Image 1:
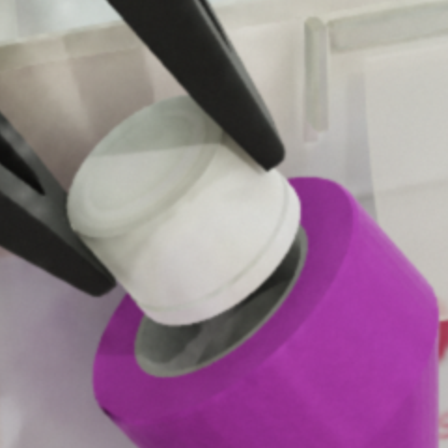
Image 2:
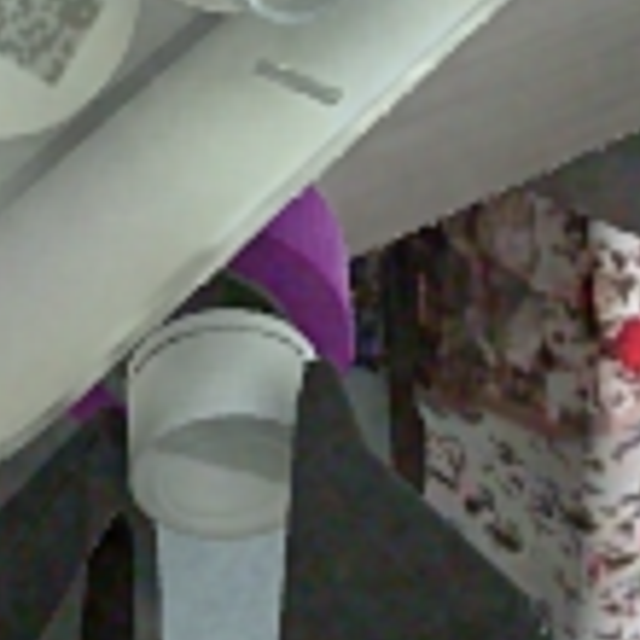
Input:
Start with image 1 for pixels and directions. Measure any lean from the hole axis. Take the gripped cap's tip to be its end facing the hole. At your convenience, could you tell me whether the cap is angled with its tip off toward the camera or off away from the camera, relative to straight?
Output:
Away
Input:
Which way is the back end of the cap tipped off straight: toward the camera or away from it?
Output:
The back end is tipped toward the camera.
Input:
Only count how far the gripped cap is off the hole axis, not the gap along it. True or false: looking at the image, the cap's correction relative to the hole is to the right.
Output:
False
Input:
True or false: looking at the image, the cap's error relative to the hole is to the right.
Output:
True
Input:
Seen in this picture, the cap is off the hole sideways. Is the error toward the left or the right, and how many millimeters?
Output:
Toward the right, 4 mm
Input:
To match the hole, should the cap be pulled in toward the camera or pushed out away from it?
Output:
Pushed out
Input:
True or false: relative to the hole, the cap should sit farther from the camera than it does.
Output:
True
